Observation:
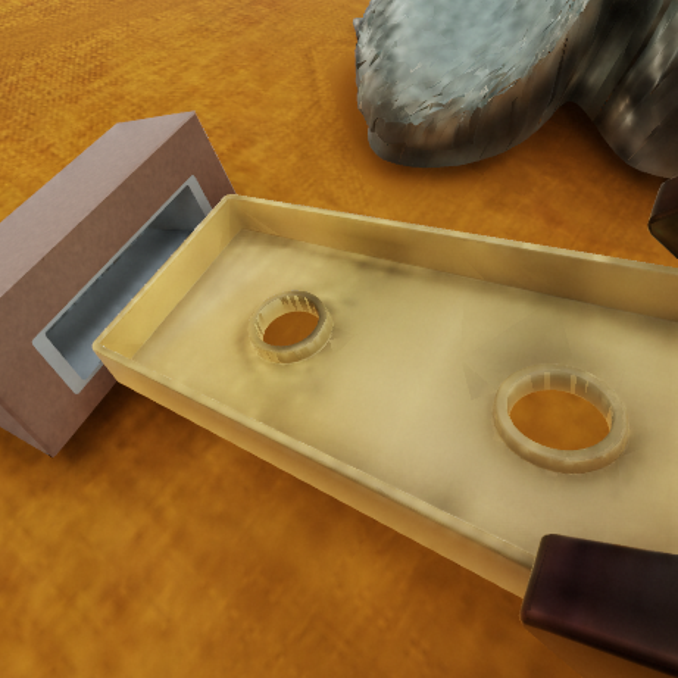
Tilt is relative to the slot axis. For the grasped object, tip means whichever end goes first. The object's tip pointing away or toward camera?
toward
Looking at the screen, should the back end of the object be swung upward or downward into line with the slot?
upward
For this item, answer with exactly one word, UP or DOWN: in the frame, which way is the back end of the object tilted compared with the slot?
DOWN
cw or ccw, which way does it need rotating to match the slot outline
cw
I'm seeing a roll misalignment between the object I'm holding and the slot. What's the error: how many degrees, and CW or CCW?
2° CCW
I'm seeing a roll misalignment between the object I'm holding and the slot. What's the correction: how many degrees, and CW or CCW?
2° CW
